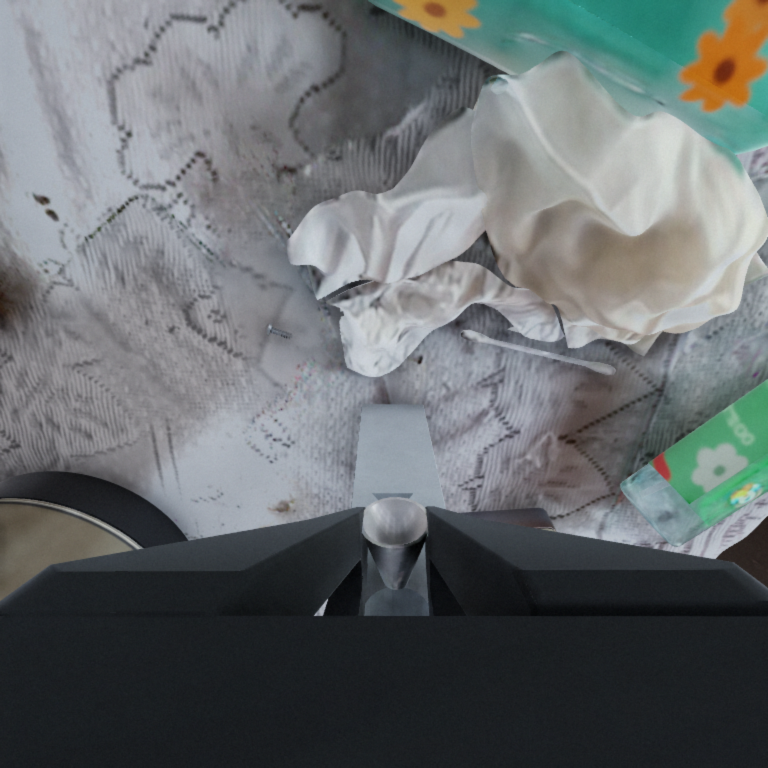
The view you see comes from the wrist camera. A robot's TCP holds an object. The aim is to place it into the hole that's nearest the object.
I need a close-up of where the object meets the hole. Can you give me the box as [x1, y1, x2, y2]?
[280, 470, 530, 720]
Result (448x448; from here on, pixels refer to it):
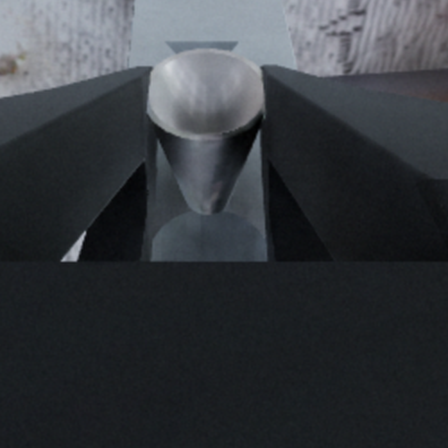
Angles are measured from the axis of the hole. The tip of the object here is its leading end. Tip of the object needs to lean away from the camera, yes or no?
No
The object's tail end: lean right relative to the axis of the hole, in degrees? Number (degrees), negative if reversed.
-0.6
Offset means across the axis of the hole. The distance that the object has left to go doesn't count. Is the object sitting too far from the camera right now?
Yes
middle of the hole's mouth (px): (210, 258)
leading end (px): (207, 198)
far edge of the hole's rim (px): (211, 209)
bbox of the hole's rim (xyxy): [147, 209, 272, 316]
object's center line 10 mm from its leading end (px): (207, 142)
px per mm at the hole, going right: 7.7
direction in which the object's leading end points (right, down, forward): [0.01, 0.91, 0.43]
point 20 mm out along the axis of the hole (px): (213, 135)
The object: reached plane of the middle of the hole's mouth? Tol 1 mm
no
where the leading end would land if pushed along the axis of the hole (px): (206, 224)
